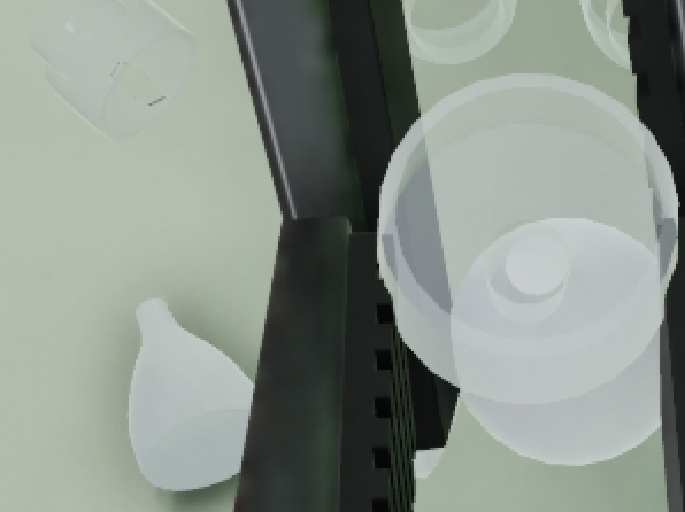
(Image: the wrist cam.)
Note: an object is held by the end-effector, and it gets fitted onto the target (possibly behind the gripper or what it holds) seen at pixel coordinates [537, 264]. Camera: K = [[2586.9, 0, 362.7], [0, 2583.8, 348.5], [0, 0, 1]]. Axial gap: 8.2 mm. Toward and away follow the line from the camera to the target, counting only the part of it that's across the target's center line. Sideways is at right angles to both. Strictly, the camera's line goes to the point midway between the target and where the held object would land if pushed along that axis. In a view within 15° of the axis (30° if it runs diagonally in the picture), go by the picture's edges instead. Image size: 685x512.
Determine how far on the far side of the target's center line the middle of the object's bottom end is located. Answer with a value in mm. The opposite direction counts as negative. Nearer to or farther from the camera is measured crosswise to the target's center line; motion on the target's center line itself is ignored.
-3.8
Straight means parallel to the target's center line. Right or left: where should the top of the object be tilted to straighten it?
left
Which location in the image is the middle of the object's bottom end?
(526, 287)
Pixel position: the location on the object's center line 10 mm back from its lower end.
(527, 244)
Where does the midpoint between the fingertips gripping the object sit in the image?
(532, 345)
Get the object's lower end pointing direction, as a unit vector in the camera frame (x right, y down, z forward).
[0.05, 0.26, 0.96]
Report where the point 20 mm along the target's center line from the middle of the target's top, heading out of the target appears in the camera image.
(502, 181)
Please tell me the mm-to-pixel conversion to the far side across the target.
13.0
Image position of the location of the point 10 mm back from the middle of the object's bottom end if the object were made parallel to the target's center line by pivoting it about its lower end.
(508, 247)
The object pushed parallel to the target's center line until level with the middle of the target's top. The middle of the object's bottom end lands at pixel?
(539, 317)
